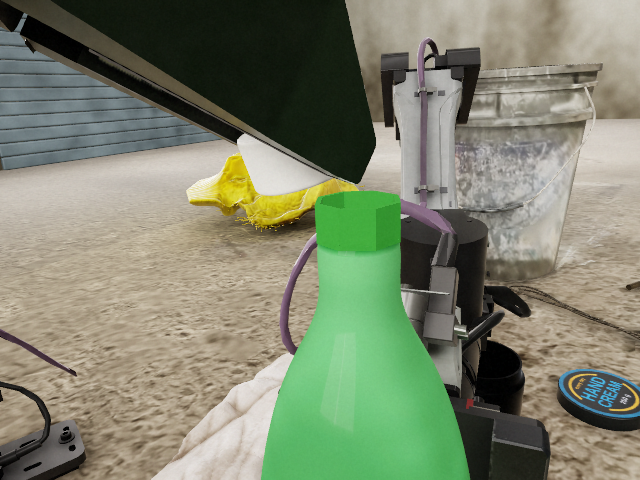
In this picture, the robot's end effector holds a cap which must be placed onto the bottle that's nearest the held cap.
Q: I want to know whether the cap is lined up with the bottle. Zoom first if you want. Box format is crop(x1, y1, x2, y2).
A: crop(110, 0, 460, 350)
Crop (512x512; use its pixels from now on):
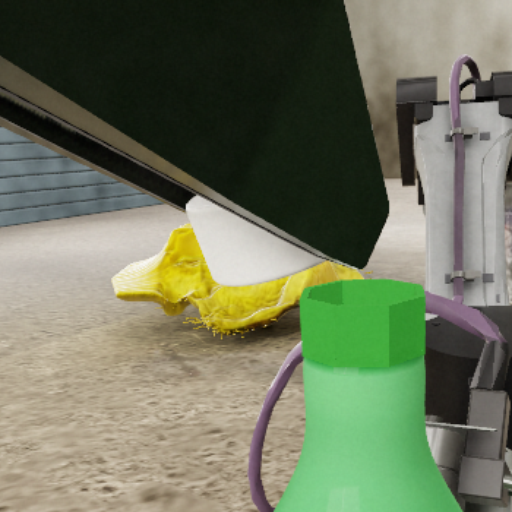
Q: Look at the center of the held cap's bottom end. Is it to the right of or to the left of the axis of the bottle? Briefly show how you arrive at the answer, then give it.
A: Lower end at [287, 253], bottle at [362, 291]
Gap along the axis ≈ 7.4 mm
Pushed straight on, it lands at [290, 291]
Its miss has a component of 72.2 px to the left
Scale that way ≈ 5.22 px/mm
Offset = 72.2 / 5.22 = 13.8 mm
Answer: Left
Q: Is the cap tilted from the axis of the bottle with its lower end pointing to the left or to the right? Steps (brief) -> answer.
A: Lower end at [287, 253]
10 mm back along its center line: [270, 203]
If it were straight, that would be at [284, 200]
The difference has a component of 14.0 px to the left
At about 5.39 px/mm, that's 14.0 / 5.39 = 2.6 mm
Its tail end leans asin(2.6 / 10) = 15° that way, so its lower end points to the right
Answer: Right
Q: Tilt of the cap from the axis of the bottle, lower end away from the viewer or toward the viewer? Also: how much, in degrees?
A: Away, 7°
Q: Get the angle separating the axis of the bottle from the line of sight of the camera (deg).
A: 77°
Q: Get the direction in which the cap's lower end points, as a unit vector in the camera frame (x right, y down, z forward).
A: [0.31, 0.86, 0.40]
